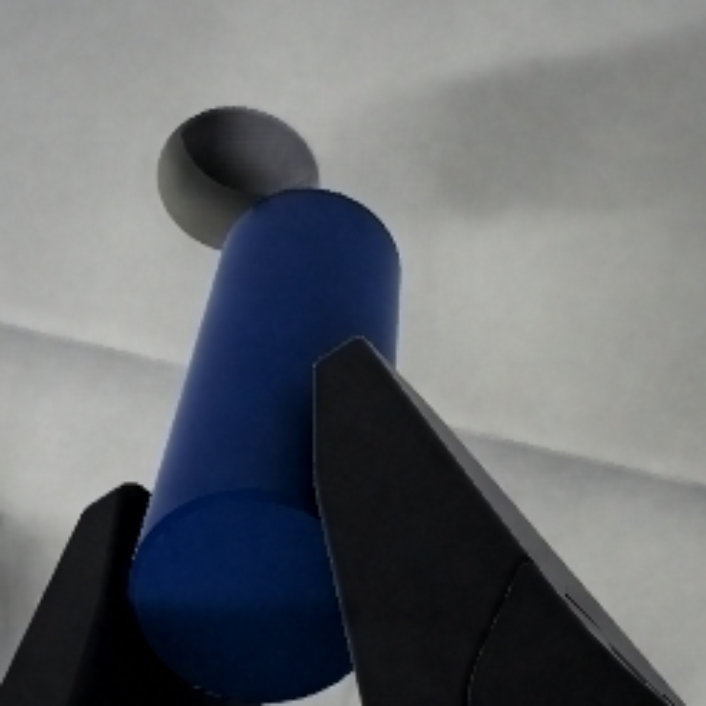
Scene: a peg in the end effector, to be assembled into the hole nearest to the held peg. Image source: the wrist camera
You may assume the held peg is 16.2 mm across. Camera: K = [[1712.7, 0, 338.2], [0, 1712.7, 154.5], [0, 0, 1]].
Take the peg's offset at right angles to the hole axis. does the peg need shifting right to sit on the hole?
no

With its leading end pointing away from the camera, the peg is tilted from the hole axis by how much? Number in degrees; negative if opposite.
5

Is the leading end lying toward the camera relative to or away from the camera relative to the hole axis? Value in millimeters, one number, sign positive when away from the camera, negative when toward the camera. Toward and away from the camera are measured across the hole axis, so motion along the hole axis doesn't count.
-6

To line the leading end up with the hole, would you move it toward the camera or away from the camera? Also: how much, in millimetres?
6 mm away

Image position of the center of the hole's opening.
(238, 182)

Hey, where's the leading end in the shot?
(310, 269)

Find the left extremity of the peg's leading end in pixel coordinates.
(222, 247)

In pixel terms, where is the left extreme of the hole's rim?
(158, 162)

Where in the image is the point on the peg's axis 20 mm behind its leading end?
(292, 378)

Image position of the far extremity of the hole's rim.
(221, 251)

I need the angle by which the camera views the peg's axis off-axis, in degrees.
26

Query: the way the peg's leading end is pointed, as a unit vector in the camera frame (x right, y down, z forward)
[0.06, -0.37, 0.93]

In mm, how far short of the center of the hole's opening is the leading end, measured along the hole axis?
24 mm

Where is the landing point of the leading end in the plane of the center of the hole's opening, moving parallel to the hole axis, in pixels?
(333, 154)

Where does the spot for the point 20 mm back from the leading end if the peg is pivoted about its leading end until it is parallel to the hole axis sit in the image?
(285, 394)
